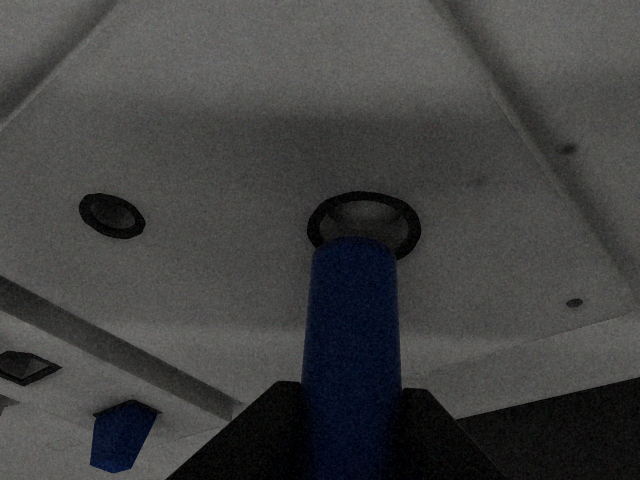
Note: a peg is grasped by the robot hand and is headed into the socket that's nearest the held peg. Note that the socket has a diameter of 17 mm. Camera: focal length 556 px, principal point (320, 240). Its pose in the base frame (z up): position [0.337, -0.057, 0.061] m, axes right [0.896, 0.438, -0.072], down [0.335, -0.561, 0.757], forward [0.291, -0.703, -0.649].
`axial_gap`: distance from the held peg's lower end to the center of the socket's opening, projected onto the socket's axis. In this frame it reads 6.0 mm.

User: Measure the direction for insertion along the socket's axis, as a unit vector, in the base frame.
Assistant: [0.00, 0.00, -1.00]
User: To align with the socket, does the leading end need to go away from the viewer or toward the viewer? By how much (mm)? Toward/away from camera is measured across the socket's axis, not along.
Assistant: Toward, 1.7 mm
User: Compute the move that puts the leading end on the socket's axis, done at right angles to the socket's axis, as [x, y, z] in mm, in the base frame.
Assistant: [0.7, 2.3, 0.0]
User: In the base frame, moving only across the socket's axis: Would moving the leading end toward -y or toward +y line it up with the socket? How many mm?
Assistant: +y, 2.3 mm
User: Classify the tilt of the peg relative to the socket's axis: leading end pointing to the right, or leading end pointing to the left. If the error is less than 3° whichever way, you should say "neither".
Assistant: neither
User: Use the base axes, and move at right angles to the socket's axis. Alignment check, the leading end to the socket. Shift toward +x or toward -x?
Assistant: +x
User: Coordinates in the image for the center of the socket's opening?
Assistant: (363, 231)
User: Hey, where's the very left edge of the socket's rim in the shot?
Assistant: (319, 230)
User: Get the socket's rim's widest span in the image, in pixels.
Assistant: 89 px
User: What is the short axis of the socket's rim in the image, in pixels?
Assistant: 59 px
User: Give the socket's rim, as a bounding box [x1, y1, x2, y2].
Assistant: [319, 200, 408, 259]
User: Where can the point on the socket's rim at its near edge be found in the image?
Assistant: (365, 200)
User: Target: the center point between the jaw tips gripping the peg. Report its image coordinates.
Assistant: (358, 401)
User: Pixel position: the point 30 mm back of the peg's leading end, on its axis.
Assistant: (349, 415)
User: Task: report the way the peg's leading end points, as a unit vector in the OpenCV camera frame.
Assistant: [0.06, -0.76, 0.64]
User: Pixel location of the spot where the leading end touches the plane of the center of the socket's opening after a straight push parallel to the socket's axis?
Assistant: (354, 237)
